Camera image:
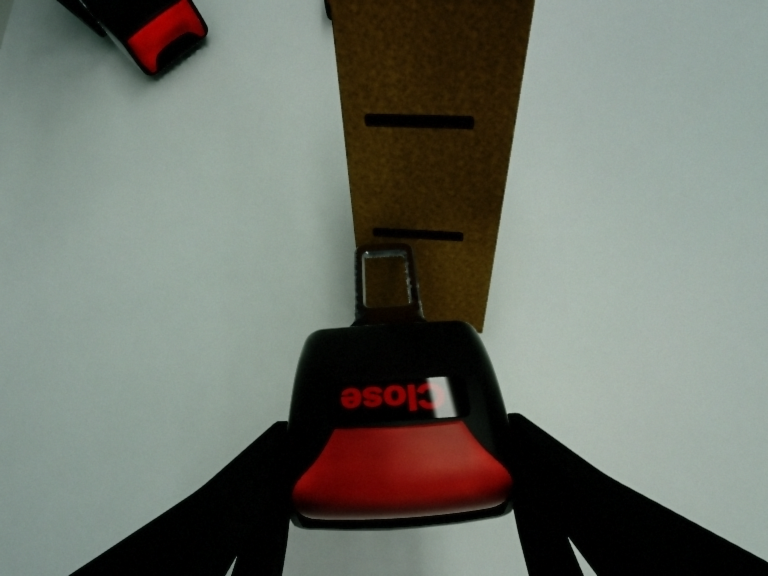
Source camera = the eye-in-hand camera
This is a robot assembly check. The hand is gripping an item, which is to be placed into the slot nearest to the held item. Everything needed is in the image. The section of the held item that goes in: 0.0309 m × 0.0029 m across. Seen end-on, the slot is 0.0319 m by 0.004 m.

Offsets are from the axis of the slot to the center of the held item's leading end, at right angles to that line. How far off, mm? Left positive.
10.9 mm
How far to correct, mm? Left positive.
-10.9 mm
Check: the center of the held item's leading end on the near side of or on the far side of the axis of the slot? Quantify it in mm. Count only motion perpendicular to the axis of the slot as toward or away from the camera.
Near side, 0.8 mm
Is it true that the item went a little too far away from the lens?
No
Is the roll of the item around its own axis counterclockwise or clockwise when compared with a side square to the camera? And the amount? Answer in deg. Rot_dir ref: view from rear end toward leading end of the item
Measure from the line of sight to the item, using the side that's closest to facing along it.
Clockwise, 1°
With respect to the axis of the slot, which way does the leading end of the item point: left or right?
Left
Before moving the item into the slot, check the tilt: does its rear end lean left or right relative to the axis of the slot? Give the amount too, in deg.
Right, 11°
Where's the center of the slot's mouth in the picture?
[417, 234]
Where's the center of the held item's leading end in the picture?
[383, 245]
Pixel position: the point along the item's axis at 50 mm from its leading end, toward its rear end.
[392, 370]
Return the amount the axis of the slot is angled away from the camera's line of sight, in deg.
39°
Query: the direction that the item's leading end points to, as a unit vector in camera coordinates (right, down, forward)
[-0.05, -0.73, 0.68]
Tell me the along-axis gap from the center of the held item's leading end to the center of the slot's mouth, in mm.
10.1 mm
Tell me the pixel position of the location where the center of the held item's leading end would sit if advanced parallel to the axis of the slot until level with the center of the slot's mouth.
[387, 227]
